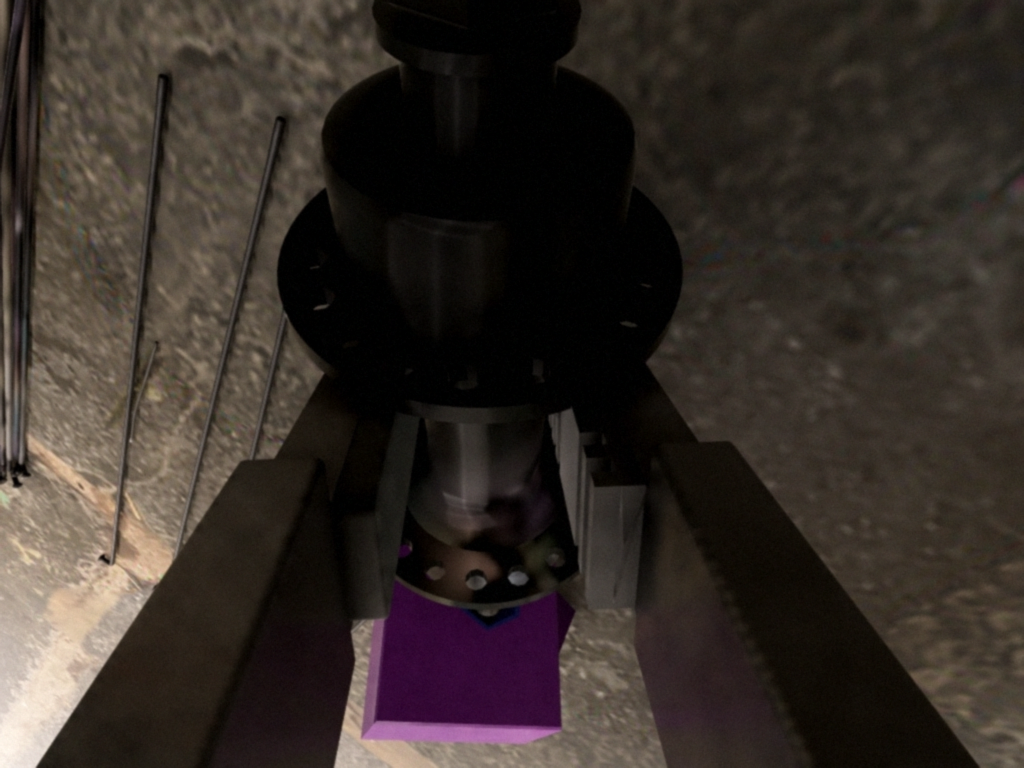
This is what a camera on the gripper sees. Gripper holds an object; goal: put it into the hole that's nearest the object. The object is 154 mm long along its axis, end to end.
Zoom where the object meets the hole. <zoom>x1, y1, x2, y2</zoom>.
<zoom>350, 470, 630, 750</zoom>
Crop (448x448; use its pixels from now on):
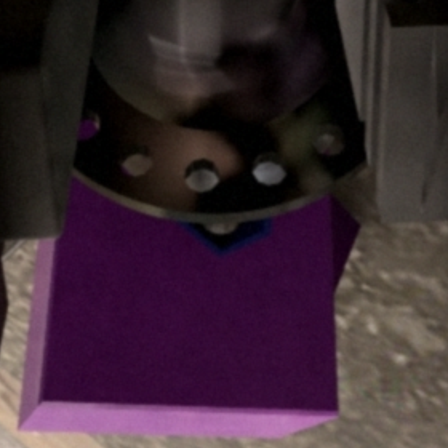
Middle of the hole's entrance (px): (225, 198)
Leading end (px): (221, 209)
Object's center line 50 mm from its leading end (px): (218, 31)
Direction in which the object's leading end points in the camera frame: [-0.02, 0.63, 0.78]
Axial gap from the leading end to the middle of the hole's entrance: 9.2 mm
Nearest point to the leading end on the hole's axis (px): (241, 179)
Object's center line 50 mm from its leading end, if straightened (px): (341, 76)
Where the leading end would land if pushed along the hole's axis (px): (206, 226)

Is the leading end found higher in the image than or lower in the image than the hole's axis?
Lower

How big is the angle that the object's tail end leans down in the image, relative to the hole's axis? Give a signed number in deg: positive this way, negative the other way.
-5

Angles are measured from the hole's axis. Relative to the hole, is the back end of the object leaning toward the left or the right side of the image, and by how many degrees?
Toward the left side, 15 degrees

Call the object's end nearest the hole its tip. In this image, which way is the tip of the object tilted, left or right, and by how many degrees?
Right, 15 degrees
